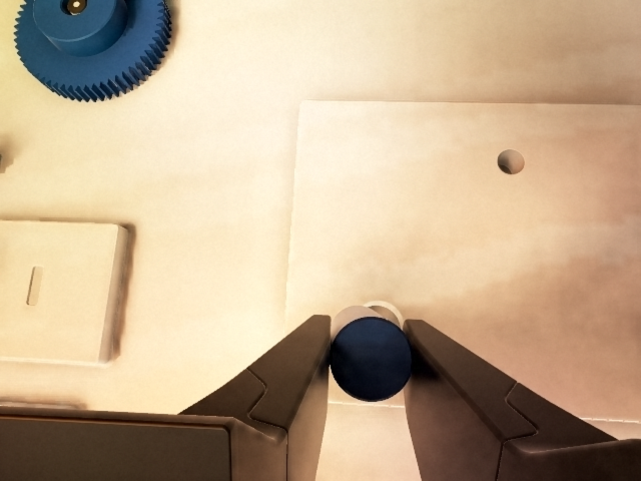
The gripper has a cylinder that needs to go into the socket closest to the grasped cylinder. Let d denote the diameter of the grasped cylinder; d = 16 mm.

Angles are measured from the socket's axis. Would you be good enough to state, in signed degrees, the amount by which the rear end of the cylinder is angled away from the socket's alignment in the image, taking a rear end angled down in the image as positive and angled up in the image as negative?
+8°
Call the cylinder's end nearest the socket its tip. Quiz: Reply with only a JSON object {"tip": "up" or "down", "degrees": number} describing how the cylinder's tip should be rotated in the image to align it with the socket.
{"tip": "down", "degrees": 8}
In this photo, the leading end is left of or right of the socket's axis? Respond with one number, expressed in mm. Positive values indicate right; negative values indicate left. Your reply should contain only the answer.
-7
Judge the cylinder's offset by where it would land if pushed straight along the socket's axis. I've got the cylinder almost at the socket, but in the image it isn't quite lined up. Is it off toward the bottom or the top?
bottom
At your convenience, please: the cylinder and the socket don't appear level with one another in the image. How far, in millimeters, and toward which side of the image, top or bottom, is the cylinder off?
Toward the bottom, 3 mm
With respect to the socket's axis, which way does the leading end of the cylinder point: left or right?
Left
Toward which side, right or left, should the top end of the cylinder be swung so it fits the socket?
left
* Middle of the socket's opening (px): (378, 327)
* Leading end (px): (357, 333)
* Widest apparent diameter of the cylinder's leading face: 56 px
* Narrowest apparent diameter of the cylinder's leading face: 55 px
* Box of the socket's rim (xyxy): [352, 300, 404, 353]
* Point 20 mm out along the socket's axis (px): (381, 322)
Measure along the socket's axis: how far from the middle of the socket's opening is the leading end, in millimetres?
Hard to tell when looking along the axis: roughly 10 to 28 mm. A look from the side would help.
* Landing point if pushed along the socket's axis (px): (357, 336)
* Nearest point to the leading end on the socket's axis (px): (380, 323)
